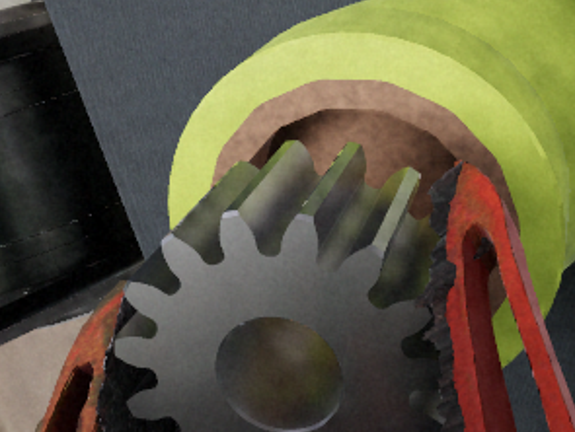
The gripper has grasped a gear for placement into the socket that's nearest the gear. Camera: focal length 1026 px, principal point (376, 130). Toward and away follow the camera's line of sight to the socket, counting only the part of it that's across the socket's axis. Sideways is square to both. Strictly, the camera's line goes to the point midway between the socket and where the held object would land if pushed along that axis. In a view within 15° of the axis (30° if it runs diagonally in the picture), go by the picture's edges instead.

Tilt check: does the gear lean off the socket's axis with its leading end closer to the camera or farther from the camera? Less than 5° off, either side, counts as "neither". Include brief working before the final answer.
If it were straight, the gear would be seen about 31° from end-on
It's seen about 30° from end-on
Its rear end leans 31 - 30 = 1° closer to the camera, so its leading end points farther from the camera
So: neither

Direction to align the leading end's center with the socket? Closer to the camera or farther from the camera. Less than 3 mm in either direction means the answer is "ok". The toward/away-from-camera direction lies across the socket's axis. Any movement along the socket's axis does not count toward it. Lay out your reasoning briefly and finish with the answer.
Leading end at (331, 279), socket at (358, 232)
Gap along the axis ≈ 26.1 mm
Pushed straight in, it lands at (371, 207)
Its miss has a component of 27.5 px closer to the camera
Scale that way ≈ 5.42 px/mm
Offset = 27.5 / 5.42 = 5.1 mm
So: Farther

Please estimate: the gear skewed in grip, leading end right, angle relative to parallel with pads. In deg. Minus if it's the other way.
0
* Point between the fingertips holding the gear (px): (307, 277)
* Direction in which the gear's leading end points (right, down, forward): [0.20, -0.32, 0.93]
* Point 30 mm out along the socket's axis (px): (309, 320)
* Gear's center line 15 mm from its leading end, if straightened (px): (301, 332)
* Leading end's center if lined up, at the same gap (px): (317, 307)
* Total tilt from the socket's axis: 0°
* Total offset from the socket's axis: 5.1 mm
